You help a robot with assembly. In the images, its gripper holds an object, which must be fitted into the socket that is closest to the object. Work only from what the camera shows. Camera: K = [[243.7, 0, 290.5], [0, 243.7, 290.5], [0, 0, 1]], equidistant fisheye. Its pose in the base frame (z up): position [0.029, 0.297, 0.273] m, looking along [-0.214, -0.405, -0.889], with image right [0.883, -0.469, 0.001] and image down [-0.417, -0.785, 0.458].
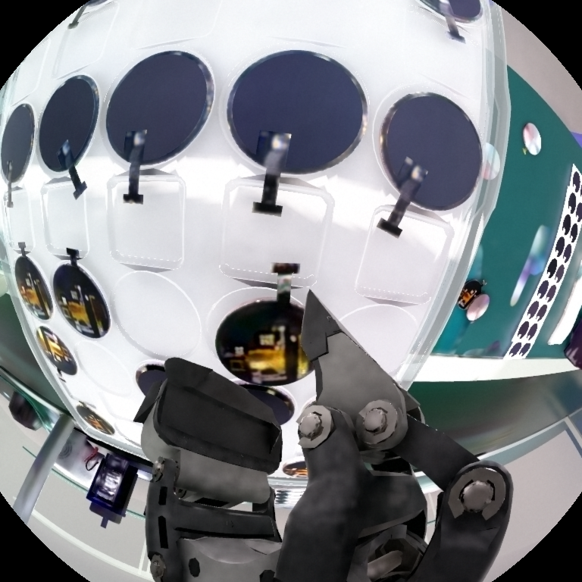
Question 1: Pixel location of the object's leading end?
[270, 344]

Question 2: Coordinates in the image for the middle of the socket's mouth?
[260, 339]

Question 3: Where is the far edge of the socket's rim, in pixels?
[256, 378]

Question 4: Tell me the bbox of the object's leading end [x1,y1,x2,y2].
[216, 296, 325, 382]

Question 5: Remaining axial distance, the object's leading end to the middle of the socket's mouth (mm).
3.2 mm

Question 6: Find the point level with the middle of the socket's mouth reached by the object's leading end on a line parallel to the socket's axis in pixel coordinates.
[271, 340]

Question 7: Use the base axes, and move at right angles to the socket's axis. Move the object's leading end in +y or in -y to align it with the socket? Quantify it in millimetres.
+y, 2.3 mm

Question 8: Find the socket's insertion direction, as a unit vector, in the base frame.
[0.00, 0.00, -1.00]

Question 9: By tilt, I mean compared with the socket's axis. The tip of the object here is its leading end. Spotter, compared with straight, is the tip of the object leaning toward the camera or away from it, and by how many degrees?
Away from the camera, 2°

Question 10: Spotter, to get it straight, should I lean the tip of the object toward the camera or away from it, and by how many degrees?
Toward the camera, 2°

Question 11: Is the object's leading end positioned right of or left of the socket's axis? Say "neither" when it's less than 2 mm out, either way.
right

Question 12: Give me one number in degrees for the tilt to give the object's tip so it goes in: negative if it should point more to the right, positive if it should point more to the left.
-4°

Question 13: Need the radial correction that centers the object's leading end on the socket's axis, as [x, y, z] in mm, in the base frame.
[-4.1, 2.3, 0.0]
